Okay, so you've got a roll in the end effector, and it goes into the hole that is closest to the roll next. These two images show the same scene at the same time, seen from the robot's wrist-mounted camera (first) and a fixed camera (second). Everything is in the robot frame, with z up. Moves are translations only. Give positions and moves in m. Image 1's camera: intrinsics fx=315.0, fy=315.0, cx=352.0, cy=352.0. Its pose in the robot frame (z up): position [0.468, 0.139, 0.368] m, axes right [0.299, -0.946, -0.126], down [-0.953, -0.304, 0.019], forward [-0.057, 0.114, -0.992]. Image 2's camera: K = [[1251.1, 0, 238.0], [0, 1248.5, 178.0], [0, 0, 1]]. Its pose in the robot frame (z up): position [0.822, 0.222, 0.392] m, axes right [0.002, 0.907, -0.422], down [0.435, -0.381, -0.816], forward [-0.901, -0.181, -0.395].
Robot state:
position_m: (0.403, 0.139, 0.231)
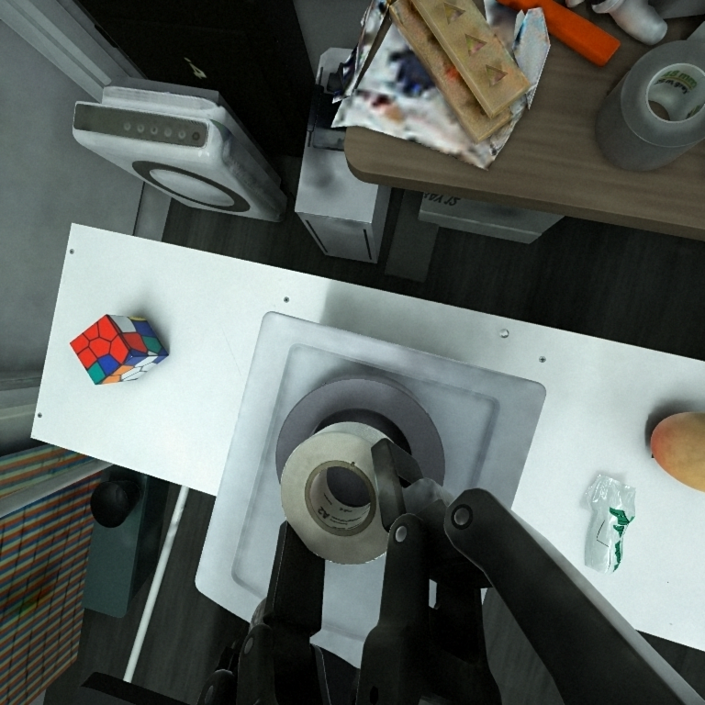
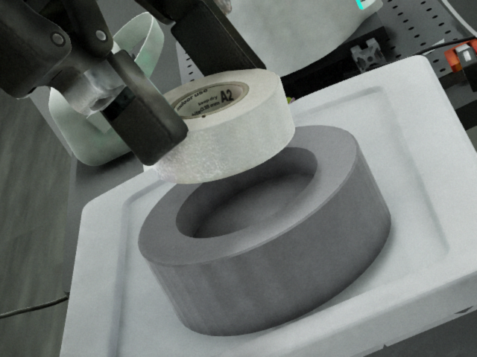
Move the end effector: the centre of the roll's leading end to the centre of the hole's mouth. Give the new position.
(0.404, 0.139, 0.212)
